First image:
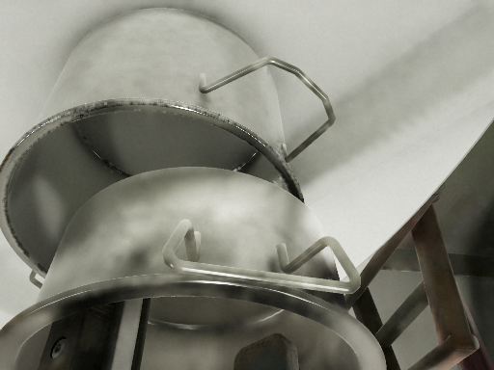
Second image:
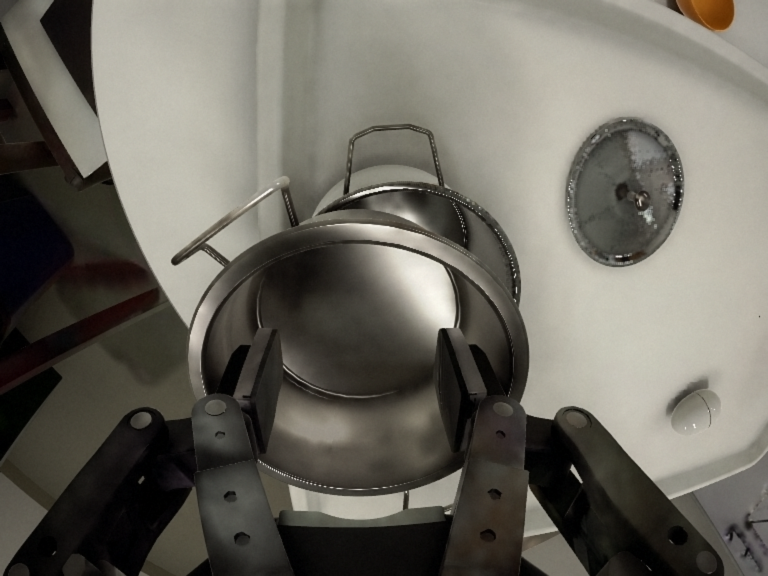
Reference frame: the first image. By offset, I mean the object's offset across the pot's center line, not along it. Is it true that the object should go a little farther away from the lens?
No

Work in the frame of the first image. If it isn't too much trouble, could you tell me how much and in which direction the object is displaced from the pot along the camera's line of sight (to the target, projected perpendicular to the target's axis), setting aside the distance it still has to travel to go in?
8 mm away from the camera

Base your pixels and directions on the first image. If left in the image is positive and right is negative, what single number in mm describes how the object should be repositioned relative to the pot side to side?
+15 mm

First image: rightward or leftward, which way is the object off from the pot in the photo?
rightward

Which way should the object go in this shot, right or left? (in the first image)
It should go left.
